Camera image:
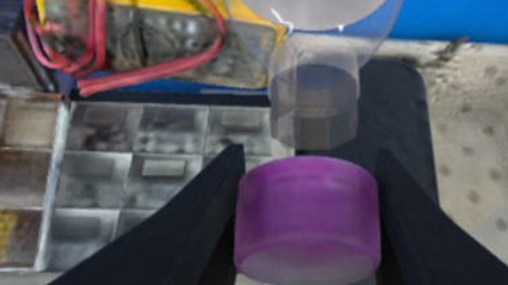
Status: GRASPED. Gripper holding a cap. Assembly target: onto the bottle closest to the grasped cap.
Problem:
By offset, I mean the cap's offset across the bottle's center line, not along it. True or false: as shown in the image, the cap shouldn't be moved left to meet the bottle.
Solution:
True
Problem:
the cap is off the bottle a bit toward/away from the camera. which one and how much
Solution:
toward, 14 mm
